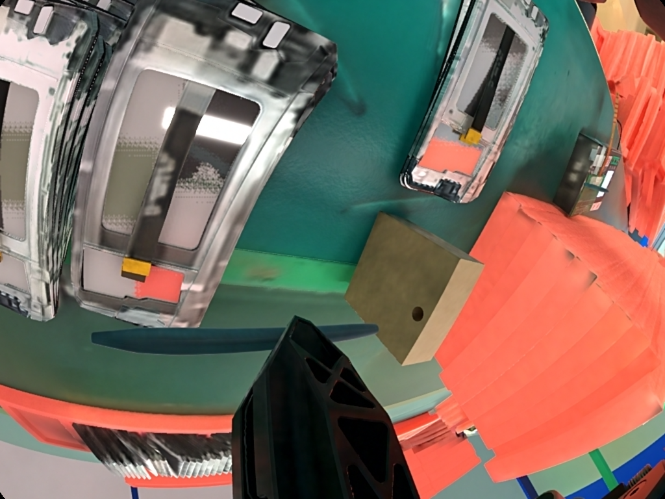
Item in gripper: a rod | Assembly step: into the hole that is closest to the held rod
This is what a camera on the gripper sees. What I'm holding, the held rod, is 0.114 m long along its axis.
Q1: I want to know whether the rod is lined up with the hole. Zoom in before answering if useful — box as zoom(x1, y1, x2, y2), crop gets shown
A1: zoom(280, 240, 450, 410)
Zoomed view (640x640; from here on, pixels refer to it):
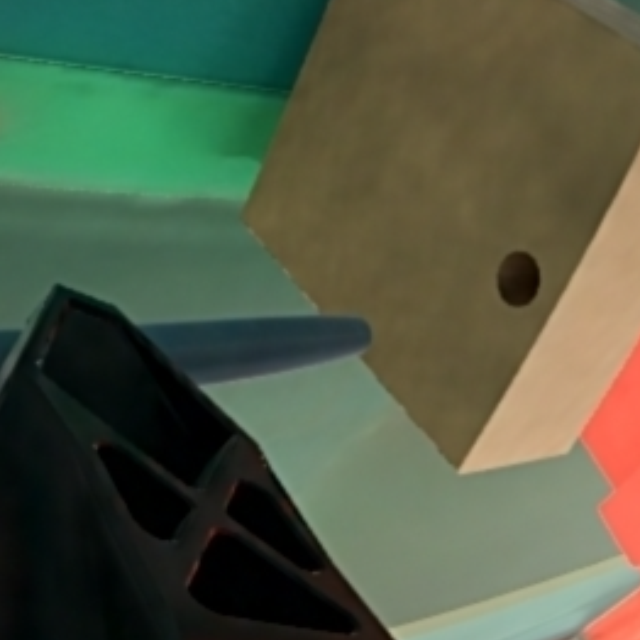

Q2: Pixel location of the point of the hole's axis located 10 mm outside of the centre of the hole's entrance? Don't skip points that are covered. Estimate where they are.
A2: (473, 279)

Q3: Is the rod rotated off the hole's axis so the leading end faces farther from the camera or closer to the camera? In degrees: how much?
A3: 20 degrees farther

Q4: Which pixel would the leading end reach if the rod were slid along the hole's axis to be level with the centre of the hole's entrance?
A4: (523, 326)

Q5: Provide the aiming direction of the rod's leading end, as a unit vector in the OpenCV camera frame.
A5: [0.60, 0.17, 0.78]

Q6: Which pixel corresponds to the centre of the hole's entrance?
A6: (518, 279)

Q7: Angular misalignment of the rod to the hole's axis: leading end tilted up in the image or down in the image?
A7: Up

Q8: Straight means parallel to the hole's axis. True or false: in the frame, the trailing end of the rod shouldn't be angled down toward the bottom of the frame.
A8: True

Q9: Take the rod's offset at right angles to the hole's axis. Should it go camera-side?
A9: No.

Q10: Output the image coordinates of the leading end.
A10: (358, 335)

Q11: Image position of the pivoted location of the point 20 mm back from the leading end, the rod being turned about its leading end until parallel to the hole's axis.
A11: (226, 338)

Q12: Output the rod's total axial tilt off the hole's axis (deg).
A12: 20
